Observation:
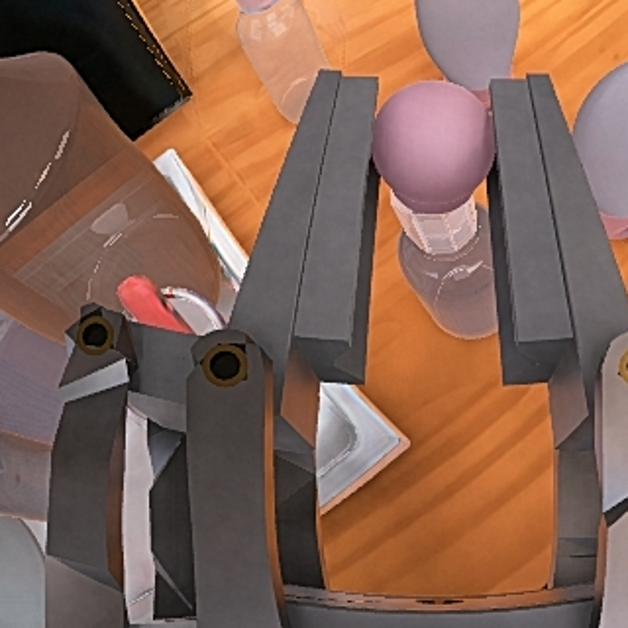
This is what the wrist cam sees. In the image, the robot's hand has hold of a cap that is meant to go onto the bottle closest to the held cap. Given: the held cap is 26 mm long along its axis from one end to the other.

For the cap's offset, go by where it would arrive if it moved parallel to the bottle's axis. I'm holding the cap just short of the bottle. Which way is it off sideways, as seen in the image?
Right.
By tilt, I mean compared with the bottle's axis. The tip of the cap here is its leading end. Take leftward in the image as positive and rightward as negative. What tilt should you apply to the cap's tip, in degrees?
-11°
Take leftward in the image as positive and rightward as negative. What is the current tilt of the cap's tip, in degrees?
11°
